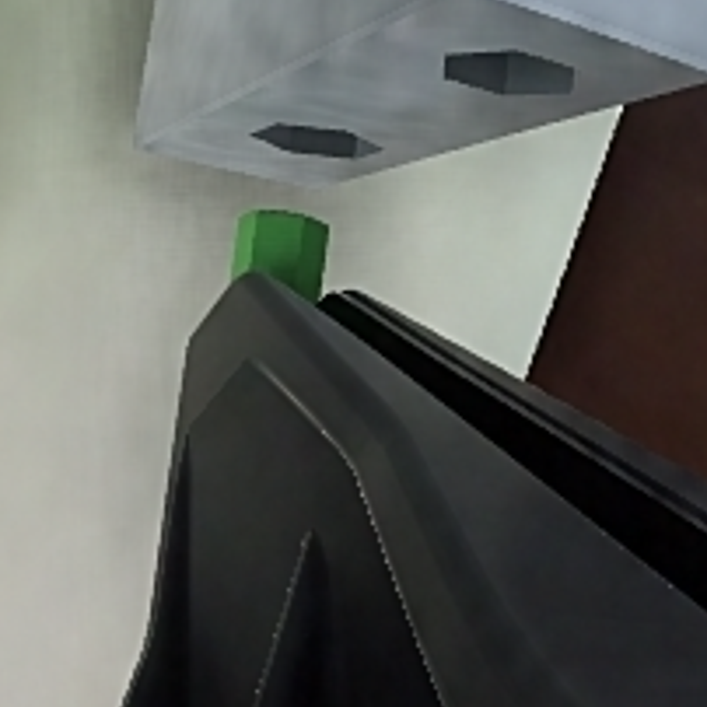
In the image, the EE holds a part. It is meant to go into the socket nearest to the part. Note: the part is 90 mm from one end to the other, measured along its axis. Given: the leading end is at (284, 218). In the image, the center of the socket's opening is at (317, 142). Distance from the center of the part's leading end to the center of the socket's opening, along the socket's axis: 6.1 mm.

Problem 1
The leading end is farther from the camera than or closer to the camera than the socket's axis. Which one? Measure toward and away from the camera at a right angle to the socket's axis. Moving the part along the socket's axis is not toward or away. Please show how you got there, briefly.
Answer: Leading end at (284, 218), socket at (317, 142)
Gap along the axis ≈ 6.1 mm
Pushed straight in, it lands at (293, 148)
Its miss has a component of 9.7 px farther from the camera
Scale that way ≈ 2.72 px/mm
Offset = 9.7 / 2.72 = 3.6 mm
So: farther

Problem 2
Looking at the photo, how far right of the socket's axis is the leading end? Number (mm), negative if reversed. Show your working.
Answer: Leading end at (284, 218), socket at (317, 142)
Gap along the axis ≈ 6.1 mm
Pushed straight in, it lands at (293, 148)
Its miss has a component of 22.5 px left
Scale that way ≈ 11.81 px/mm
Offset = 22.5 / 11.81 = 1.9 mm
So: -1.9
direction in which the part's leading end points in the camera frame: [0.13, -0.98, 0.12]
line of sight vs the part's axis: 79°
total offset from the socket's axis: 4.0 mm
